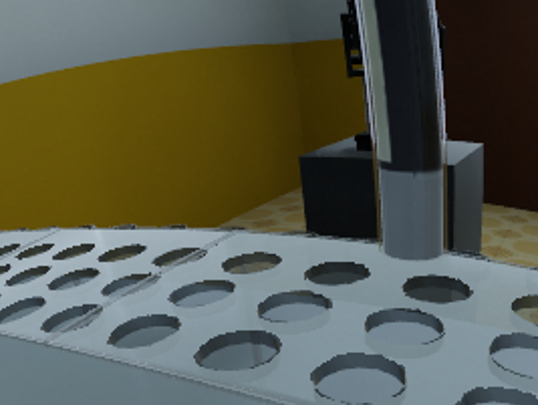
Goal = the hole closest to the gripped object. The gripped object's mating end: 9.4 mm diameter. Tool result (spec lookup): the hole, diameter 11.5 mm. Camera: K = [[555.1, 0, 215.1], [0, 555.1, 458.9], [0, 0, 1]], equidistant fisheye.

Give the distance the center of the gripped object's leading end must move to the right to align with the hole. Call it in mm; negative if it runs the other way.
-1.1
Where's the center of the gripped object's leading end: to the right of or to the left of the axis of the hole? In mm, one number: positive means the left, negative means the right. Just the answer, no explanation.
-1.1
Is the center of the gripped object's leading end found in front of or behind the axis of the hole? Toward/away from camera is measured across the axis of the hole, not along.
Behind
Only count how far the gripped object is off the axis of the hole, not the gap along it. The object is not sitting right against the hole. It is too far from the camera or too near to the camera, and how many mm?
Too far from the camera, by 1.4 mm.
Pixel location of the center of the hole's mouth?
(404, 326)
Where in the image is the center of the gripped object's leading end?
(413, 250)
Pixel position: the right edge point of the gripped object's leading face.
(447, 251)
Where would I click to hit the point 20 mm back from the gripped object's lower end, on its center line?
(406, 106)
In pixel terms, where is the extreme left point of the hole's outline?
(364, 324)
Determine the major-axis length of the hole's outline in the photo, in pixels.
79
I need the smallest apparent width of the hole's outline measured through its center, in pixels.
36
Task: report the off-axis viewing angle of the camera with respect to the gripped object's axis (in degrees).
71
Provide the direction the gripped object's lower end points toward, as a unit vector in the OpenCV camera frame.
[0.17, 0.76, 0.63]
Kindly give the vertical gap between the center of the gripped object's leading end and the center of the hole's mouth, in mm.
11.2
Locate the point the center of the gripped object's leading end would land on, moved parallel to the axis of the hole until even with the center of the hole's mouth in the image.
(412, 322)
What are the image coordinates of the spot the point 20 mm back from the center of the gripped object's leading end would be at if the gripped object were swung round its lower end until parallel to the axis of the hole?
(408, 106)
